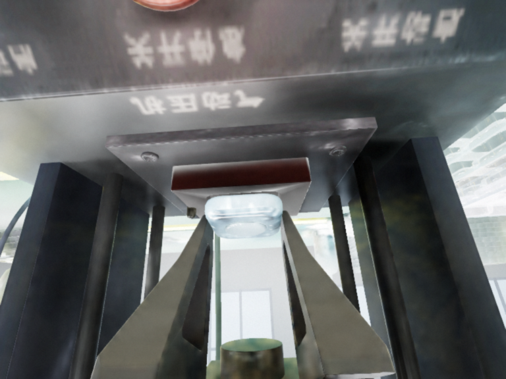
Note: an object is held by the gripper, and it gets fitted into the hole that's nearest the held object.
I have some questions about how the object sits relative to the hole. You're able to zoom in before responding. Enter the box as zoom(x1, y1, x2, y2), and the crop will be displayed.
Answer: zoom(130, 40, 340, 250)
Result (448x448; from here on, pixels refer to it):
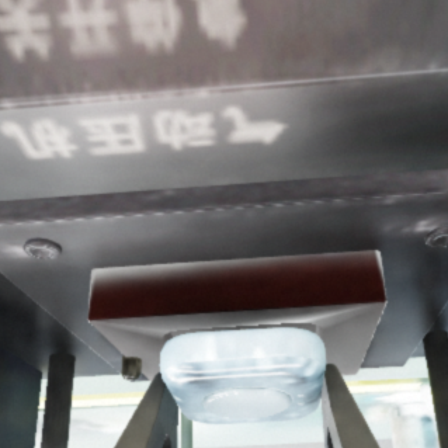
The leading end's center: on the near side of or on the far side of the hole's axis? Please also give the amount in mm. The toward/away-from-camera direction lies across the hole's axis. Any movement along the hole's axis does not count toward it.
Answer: 33.6 mm to the near side
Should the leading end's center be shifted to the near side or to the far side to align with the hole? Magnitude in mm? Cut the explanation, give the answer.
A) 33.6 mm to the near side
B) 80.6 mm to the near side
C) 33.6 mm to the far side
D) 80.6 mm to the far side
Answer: C
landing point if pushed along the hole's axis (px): (244, 316)
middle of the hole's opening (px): (247, 353)
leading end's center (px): (246, 364)
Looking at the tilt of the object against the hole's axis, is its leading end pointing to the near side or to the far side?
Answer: far side
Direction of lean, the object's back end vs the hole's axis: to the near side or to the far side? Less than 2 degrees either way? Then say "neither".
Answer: near side
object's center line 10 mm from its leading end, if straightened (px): (247, 402)
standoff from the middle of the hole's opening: 13.5 mm
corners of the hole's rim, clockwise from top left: (156, 331), (324, 321), (317, 369), (189, 377)
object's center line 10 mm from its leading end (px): (247, 401)
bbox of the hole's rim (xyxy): [156, 321, 324, 377]
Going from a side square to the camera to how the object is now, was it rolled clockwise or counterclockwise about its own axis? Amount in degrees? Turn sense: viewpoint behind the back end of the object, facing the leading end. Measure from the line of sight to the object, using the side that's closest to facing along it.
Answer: 4 degrees counterclockwise
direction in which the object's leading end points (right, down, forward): [-0.04, -0.89, 0.46]
